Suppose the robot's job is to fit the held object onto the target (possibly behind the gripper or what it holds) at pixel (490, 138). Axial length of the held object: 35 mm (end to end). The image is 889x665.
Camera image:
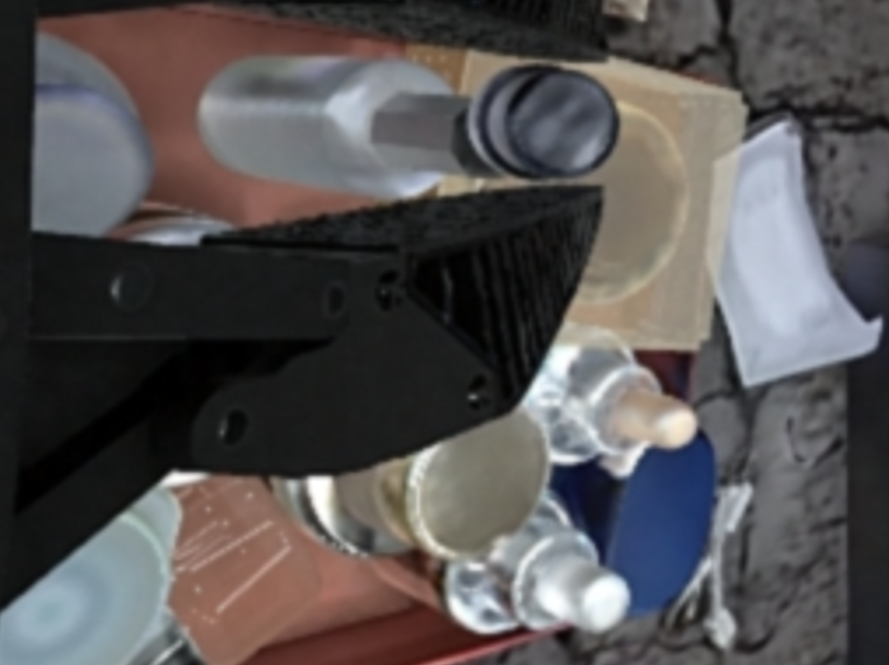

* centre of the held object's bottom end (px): (528, 121)
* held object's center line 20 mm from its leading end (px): (548, 123)
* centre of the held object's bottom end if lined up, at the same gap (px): (515, 141)
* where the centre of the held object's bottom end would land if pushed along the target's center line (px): (503, 119)
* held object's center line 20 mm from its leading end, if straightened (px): (593, 126)
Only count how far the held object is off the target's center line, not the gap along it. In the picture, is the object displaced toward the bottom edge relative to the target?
No
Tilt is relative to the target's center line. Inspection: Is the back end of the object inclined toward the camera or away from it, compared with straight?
The back end is inclined 23° toward the camera.
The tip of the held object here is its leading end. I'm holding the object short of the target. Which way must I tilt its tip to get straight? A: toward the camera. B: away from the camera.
A
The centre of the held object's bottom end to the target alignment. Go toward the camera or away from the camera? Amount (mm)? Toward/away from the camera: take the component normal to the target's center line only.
toward, 2.3 mm
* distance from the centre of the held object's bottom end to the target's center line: 4.5 mm
